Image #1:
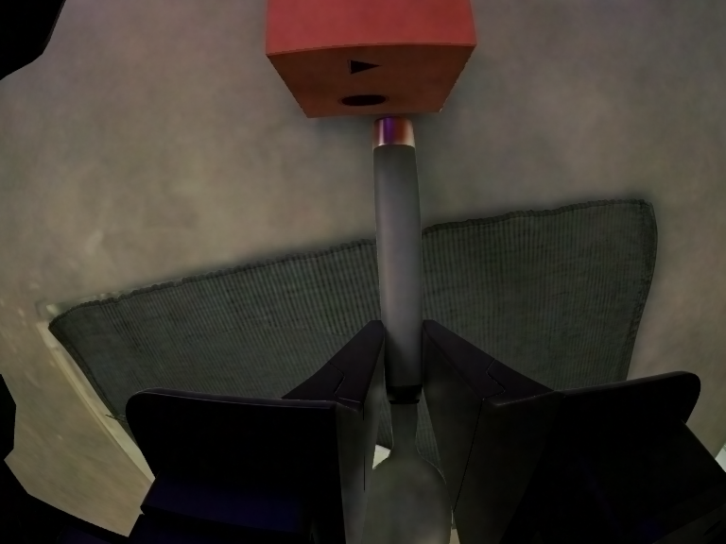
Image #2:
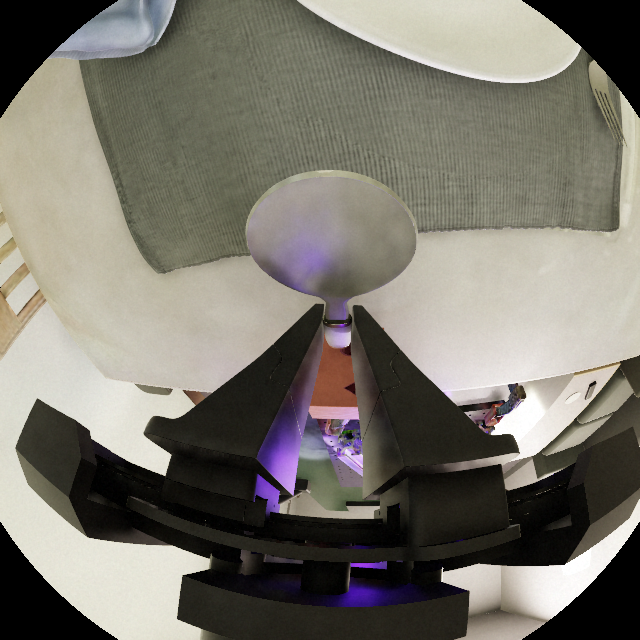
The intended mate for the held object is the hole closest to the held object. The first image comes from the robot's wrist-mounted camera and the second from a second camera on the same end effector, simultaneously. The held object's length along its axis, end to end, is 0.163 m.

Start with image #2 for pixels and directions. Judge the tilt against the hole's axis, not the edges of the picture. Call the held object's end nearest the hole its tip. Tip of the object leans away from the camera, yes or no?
Yes
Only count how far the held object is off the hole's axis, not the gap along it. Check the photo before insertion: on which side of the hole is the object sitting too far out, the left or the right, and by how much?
The left, 9.9 mm
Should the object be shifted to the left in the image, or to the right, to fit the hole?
It should be shifted to the right.
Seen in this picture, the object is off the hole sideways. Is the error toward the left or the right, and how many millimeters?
Toward the left, 9.9 mm
